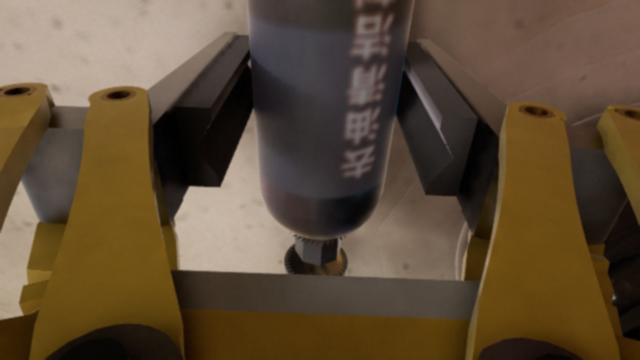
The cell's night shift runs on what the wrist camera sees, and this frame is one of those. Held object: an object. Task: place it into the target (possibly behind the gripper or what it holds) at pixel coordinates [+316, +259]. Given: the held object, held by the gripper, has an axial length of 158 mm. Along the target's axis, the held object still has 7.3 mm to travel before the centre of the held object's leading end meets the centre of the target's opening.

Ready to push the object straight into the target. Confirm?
Yes. It's lined up and straight, so push it straight in.
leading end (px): (318, 248)
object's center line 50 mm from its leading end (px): (322, 155)
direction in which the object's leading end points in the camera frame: [-0.04, 0.82, 0.58]
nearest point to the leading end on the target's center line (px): (316, 248)
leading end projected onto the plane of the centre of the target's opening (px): (317, 259)
